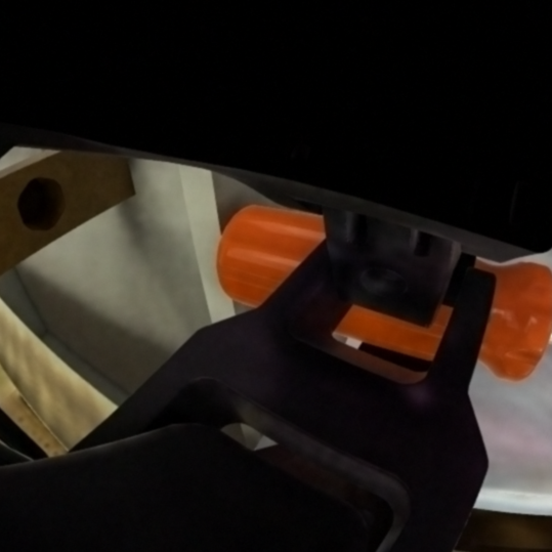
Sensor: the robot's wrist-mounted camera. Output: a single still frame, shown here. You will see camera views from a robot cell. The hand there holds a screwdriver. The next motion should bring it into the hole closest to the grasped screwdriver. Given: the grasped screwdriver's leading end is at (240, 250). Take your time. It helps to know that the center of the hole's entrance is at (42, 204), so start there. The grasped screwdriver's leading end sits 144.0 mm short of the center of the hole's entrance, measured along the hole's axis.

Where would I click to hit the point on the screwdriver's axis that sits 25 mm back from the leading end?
(316, 270)
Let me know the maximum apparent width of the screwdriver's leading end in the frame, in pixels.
87
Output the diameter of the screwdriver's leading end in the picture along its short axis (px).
47
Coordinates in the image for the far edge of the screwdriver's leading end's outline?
(260, 255)
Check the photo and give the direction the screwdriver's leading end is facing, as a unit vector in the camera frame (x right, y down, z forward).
[-0.87, -0.22, 0.45]
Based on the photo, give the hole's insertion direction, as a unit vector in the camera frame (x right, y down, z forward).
[-0.88, -0.20, 0.43]
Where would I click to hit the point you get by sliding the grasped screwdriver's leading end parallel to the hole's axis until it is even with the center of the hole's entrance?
(44, 204)
